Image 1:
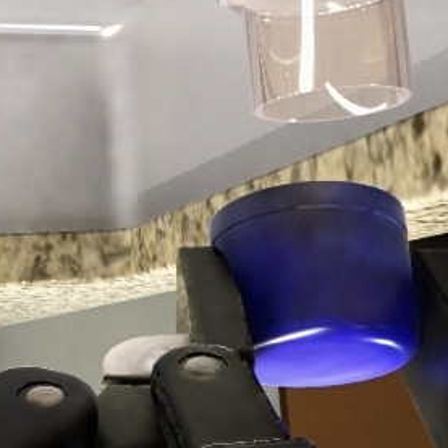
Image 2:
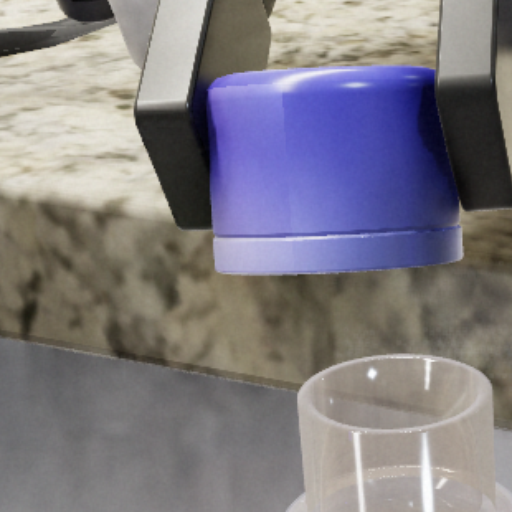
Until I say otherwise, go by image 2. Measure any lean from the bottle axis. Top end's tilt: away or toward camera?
away
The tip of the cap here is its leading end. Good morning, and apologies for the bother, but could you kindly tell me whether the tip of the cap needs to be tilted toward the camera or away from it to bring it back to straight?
Away
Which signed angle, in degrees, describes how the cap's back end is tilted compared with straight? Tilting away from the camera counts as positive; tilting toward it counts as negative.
+17°
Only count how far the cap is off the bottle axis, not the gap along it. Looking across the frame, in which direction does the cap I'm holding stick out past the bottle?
To the left.
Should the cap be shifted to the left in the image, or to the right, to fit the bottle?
It should be shifted to the right.
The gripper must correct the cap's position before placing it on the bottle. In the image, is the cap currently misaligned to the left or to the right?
To the left
